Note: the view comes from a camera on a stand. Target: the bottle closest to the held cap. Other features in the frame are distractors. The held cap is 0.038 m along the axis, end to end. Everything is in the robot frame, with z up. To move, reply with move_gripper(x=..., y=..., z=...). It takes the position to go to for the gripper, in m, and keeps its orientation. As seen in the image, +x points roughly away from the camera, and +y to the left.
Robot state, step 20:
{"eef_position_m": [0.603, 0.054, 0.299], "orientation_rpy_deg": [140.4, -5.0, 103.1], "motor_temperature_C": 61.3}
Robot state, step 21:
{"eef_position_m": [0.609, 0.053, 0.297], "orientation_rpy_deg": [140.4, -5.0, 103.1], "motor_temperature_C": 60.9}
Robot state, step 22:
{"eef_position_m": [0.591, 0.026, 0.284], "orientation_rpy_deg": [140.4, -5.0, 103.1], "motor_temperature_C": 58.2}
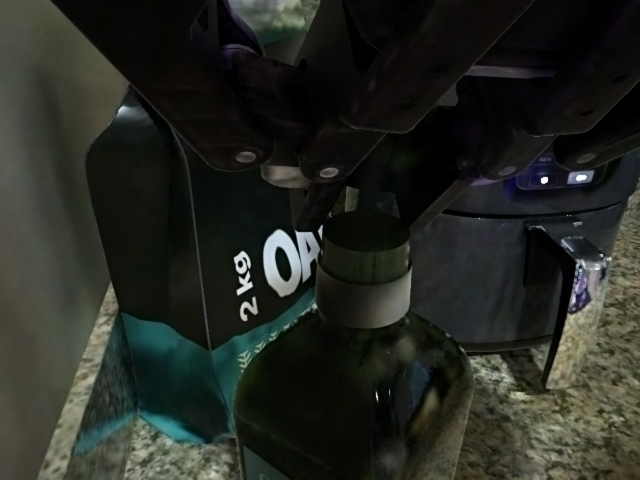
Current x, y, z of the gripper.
[0.591, 0.026, 0.284]
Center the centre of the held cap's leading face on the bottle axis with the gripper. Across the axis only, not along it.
move_gripper(x=0.591, y=0.026, z=0.284)
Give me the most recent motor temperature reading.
58.2 C
